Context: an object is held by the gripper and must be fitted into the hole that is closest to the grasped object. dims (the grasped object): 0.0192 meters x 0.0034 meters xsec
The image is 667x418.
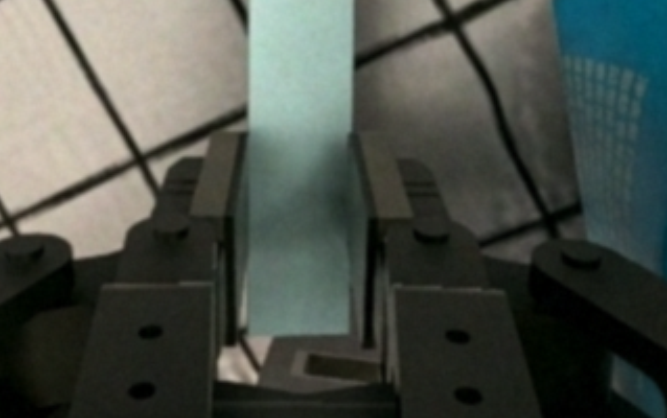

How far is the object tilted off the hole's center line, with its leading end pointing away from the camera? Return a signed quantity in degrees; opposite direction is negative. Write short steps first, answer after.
If it were straight, the object would be seen about 58° from end-on
It's seen about 70° from end-on
Its back end leans 70 - 58 = 12° further from the camera, so its leading end points nearer to the camera
So: -12
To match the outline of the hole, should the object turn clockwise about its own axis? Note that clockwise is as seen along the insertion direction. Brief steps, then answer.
Across its leading end, its midline runs from [247, 333] to [348, 330]
Matched to the hole, that would run from [248, 328] to [348, 335]
So it's rolled about 16° anticlockwise
So: Yes
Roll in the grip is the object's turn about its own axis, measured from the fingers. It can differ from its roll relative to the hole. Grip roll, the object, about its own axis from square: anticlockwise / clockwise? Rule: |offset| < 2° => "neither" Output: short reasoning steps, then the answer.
Across its leading end, its midline runs from [247, 333] to [348, 330]
Square in the fingers, that would run from [247, 331] to [349, 332]
So it's rolled about 7° anticlockwise
So: Anticlockwise
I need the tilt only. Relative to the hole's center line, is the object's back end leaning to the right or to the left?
Left
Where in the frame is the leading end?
[297, 332]
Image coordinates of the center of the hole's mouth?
[364, 371]
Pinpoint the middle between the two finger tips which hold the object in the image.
[298, 196]
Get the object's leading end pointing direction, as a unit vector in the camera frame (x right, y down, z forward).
[-0.01, 1.00, 0.08]
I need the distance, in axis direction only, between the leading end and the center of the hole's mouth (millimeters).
7.8 mm
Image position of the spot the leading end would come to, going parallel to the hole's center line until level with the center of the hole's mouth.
[296, 367]
